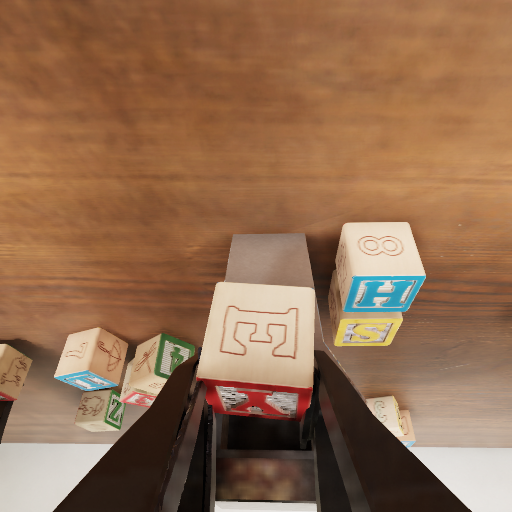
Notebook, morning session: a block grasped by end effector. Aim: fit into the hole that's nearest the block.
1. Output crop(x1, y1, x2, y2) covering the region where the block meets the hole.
crop(140, 262, 390, 512)
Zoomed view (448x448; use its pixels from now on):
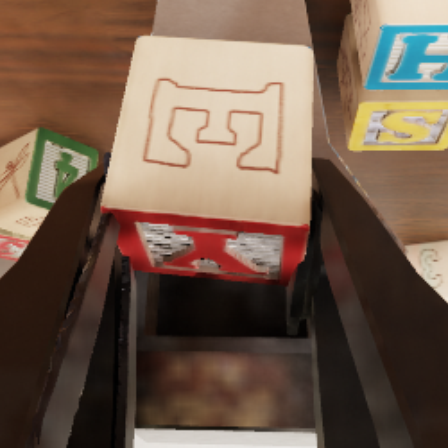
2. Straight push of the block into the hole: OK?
No. Roll the block 5 degrees counterclockwise, as seen from its back end. Move the block 0.6 mm right and 6.5 mm toward the camera. Then guide it straight in.
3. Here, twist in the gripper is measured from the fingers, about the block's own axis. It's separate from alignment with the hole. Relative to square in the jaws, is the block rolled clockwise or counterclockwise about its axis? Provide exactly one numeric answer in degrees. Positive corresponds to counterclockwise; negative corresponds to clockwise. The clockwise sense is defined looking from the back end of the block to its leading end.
-5
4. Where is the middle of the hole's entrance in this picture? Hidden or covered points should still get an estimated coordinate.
(229, 248)
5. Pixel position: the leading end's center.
(221, 195)
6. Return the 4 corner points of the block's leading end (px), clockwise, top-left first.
(156, 117), (303, 128), (299, 288), (128, 270)
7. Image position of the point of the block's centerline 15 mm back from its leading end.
(218, 161)
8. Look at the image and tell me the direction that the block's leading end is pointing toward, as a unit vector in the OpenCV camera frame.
[0.06, 0.62, 0.78]
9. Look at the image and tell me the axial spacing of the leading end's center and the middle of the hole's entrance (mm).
10.0
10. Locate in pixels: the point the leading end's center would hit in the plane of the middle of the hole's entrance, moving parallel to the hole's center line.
(223, 214)
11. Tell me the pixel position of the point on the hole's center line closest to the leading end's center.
(228, 230)
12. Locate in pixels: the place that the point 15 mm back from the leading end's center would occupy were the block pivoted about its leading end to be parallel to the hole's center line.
(218, 161)
